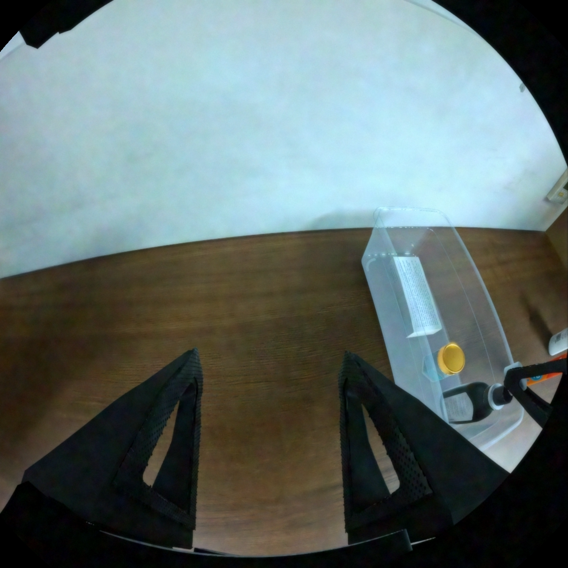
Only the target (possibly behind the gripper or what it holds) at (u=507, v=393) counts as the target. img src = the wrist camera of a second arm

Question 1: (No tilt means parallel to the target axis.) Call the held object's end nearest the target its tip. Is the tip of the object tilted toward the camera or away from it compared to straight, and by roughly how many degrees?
Toward the camera, 23°
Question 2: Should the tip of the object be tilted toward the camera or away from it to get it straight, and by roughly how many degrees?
Away from the camera, 23°
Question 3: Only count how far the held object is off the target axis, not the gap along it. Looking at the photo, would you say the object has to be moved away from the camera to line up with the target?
Yes
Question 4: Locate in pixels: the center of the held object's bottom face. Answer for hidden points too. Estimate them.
(509, 381)
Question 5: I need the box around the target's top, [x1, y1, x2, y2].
[501, 383, 513, 403]
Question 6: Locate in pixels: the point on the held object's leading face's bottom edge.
(512, 395)
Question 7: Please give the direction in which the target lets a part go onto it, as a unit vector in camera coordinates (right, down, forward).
[-0.06, 0.50, 0.87]
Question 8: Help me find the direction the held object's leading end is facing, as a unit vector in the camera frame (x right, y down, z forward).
[-0.44, 0.51, 0.74]
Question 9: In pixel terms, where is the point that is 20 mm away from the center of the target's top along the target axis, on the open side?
(521, 389)
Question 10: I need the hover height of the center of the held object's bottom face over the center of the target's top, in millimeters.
17.2 mm
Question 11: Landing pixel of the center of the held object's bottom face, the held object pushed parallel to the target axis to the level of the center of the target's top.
(497, 385)
